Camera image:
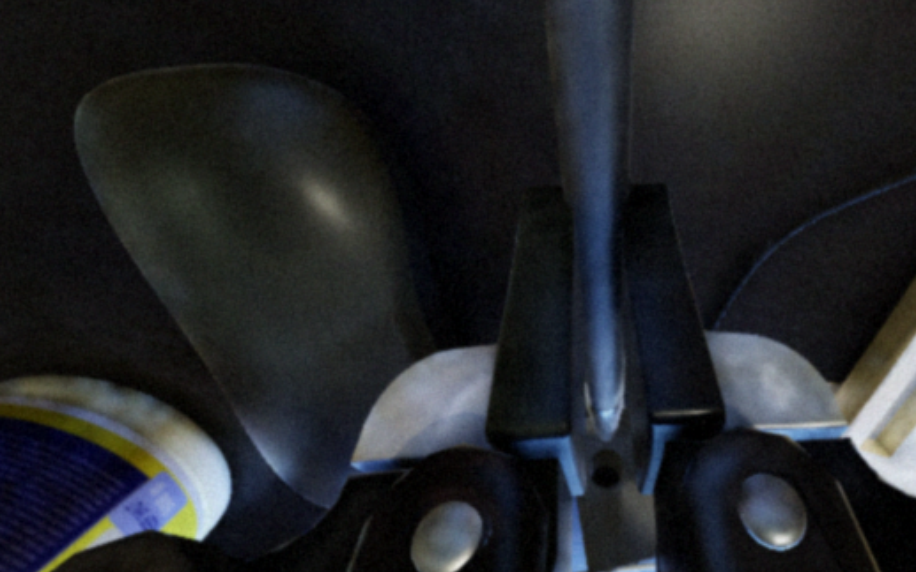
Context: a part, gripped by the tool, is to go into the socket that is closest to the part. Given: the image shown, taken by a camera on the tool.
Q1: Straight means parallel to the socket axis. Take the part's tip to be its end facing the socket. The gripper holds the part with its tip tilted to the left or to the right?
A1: The tip is tilted to the right.
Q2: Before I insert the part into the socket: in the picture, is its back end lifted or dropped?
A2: Lifted
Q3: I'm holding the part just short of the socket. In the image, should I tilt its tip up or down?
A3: Up
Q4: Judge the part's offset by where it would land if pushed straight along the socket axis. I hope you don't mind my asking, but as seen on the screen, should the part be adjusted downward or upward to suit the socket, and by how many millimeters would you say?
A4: Downward, 5 mm
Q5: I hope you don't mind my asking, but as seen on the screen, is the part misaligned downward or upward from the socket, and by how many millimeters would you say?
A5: Upward, 5 mm
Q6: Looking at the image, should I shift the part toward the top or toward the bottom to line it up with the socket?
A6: Shift it toward the bottom of the image.
